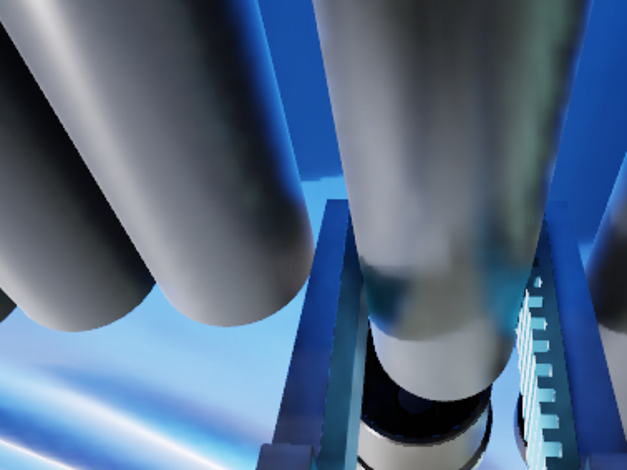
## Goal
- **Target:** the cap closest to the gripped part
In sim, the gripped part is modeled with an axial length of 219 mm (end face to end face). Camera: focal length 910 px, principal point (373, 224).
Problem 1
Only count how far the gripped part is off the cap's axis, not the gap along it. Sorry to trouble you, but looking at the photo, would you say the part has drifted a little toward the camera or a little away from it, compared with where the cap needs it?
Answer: away
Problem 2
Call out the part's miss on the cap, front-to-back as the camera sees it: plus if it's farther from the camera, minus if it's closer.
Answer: +1.9 mm
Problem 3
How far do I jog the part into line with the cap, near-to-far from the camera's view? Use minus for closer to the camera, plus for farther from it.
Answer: -1.9 mm
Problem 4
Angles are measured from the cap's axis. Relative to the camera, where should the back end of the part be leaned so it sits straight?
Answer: Away from the camera
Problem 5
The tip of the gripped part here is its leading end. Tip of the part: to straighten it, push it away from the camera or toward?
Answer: Toward
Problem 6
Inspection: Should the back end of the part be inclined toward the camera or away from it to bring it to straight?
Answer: The back end should be inclined 4° away from the camera.
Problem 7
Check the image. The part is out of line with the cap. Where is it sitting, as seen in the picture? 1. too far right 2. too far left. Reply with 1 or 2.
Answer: 1
